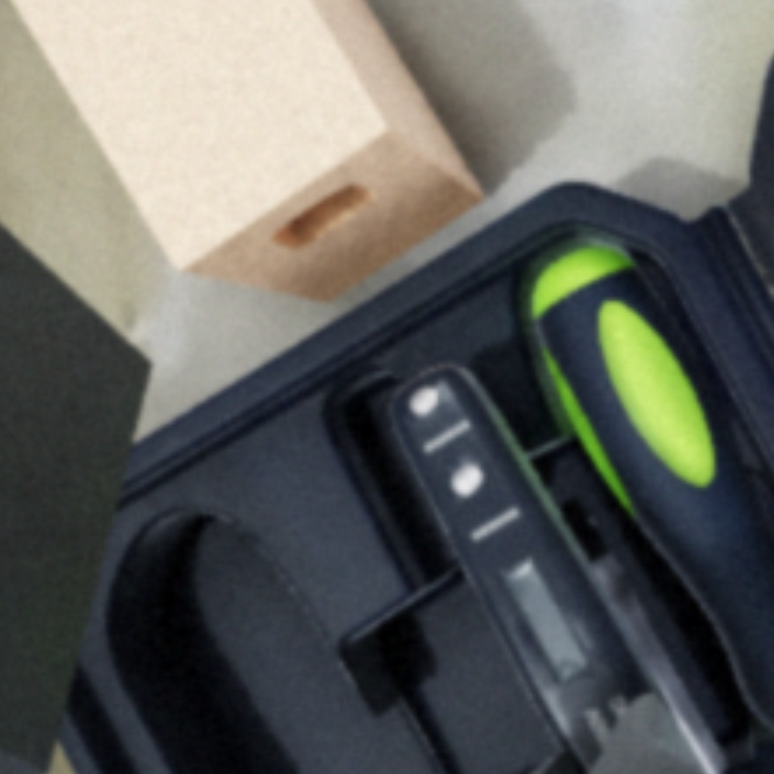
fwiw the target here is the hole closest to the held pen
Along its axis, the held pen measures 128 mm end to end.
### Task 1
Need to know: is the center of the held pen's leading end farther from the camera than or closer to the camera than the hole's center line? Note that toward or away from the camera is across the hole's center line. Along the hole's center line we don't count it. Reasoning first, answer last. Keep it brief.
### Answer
Leading end at (422, 378), hole at (323, 217)
Gap along the axis ≈ 32.9 mm
Pushed straight in, it lands at (320, 209)
Its miss has a component of 8.2 px closer to the camera
Scale that way ≈ 2.24 px/mm
Offset = 8.2 / 2.24 = 3.7 mm
Answer: closer
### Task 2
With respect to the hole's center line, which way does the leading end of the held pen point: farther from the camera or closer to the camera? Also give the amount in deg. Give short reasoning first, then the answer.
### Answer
If it were straight, the held pen would be seen about 79° from end-on
It's seen about 71° from end-on
Its rear end leans 79 - 71 = 8° closer to the camera, so its leading end points farther from the camera
Answer: 8 degrees farther
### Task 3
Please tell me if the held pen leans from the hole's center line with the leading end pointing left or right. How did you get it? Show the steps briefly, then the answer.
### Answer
Leading end at (422, 378)
50 mm back along its center line: (570, 644)
If it were straight, that would be at (580, 636)
The difference has a component of 12.3 px left
At about 6.29 px/mm, that's 12.3 / 6.29 = 2.0 mm
Its rear end leans asin(2.0 / 50) = 2° that way, so its leading end points right
Answer: right
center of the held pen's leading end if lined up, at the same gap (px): (424, 382)
